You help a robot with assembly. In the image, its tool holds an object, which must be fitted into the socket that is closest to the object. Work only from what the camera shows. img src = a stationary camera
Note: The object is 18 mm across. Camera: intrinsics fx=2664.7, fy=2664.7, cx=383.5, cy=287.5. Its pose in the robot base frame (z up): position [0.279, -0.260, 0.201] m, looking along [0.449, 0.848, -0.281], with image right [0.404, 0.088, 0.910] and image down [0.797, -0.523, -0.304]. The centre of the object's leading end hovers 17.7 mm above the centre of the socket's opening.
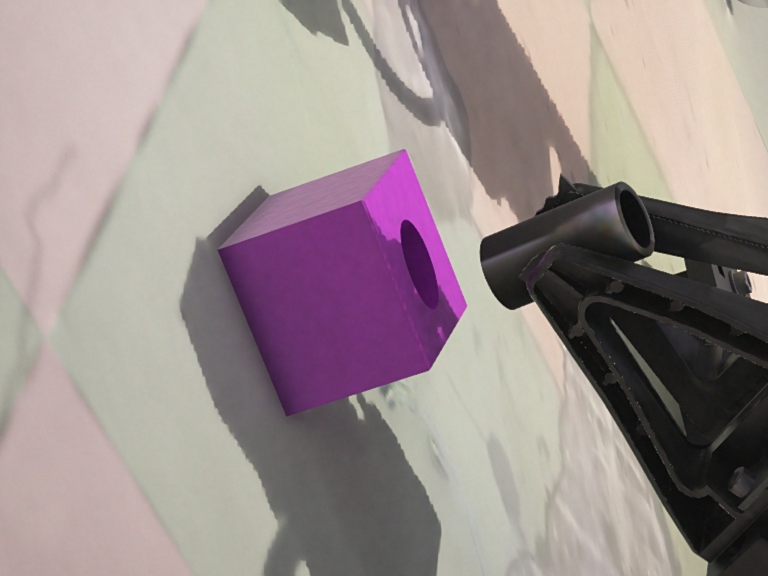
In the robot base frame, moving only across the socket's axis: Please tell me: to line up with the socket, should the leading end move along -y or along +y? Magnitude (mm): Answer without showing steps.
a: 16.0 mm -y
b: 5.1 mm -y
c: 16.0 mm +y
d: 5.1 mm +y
d
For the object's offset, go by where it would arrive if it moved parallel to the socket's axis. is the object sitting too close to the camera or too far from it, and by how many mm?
too close to the camera, 1.7 mm
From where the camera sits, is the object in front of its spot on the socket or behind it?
in front
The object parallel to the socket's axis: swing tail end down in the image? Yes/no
Yes
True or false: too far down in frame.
True
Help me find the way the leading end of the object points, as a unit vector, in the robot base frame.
[0.13, 0.11, -0.99]
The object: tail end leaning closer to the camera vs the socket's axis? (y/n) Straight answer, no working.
Yes
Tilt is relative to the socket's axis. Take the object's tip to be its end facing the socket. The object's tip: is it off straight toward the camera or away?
Away, by 8.9°.
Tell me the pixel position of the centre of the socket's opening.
(419, 264)
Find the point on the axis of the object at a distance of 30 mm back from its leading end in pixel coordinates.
(613, 227)
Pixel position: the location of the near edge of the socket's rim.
(407, 268)
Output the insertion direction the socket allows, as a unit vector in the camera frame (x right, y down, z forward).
[-0.91, 0.30, 0.28]
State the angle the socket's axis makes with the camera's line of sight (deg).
74.6 degrees
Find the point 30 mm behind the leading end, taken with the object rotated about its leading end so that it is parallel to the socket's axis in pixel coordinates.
(621, 233)
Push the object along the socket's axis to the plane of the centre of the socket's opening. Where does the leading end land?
(428, 297)
